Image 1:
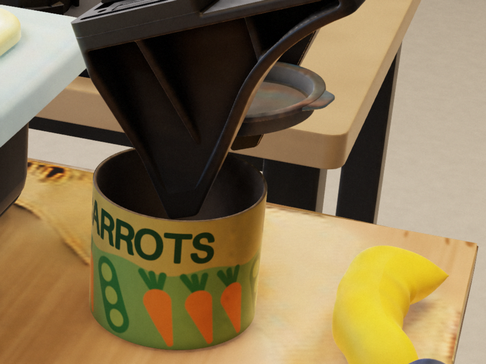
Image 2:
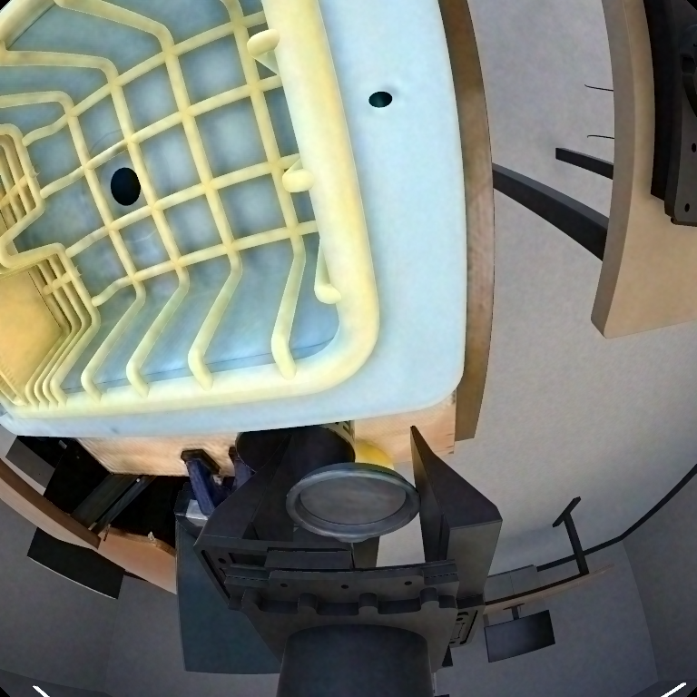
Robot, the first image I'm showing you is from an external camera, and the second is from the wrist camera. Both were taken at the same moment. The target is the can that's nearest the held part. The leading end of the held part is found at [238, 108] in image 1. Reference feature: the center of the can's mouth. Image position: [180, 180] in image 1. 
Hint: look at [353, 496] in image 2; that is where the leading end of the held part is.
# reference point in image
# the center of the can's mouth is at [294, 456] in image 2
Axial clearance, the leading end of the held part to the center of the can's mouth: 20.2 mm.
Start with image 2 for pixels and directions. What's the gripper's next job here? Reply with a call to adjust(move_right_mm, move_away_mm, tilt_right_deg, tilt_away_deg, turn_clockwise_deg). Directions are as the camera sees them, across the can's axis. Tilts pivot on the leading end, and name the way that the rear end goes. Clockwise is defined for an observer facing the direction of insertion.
adjust(-31.3, -4.5, 1, 7, 0)
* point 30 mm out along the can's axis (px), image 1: [185, 106]
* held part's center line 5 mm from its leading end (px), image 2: [353, 505]
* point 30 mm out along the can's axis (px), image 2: [289, 507]
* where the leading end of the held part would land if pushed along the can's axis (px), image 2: [352, 464]
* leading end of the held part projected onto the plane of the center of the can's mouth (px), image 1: [234, 156]
